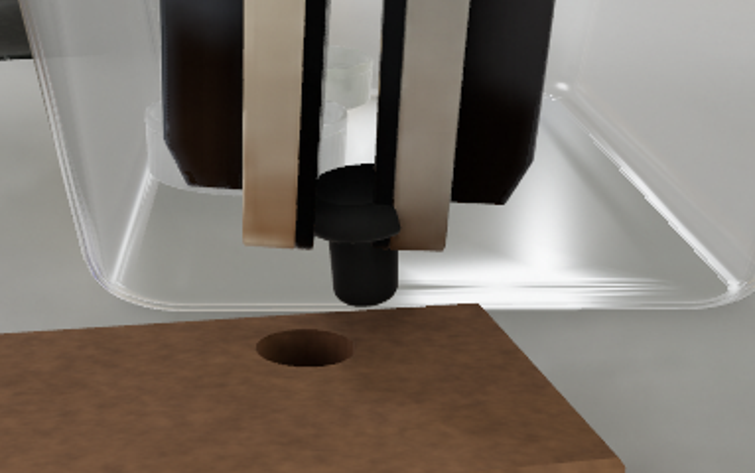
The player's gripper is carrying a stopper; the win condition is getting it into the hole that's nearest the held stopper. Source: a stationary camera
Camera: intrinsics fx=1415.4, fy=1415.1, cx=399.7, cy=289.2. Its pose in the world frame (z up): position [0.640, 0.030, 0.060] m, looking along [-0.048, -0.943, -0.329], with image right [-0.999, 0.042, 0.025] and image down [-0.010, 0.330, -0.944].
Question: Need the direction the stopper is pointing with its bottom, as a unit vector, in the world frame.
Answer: [-0.08, -0.18, -0.98]

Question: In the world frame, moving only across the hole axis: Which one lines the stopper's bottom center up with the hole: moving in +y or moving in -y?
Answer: +y

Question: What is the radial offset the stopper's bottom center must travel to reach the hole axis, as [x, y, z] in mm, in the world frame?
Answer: [5.3, 6.7, 0.0]

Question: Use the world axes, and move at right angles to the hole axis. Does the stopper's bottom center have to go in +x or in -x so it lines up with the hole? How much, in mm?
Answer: +x, 5.3 mm

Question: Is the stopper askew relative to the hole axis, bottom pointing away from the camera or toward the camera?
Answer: away

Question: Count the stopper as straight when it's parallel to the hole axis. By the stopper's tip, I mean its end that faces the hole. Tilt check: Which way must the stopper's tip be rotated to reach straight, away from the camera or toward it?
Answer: The tip must be rotated 10° toward the camera.

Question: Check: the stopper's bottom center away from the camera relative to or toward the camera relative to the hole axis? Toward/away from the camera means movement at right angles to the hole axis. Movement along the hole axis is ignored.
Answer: away

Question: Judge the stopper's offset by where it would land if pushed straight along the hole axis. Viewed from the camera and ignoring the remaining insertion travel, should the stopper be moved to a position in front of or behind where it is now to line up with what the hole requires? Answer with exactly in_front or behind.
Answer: in_front
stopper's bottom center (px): [366, 294]
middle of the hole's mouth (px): [306, 347]
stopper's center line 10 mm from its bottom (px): [360, 196]
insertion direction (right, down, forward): [-0.03, 0.94, 0.33]
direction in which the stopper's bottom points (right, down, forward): [0.04, 0.87, 0.49]
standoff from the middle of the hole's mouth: 2.6 mm
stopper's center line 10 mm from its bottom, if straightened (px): [368, 188]
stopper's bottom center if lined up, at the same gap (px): [306, 319]
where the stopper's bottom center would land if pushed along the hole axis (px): [365, 321]
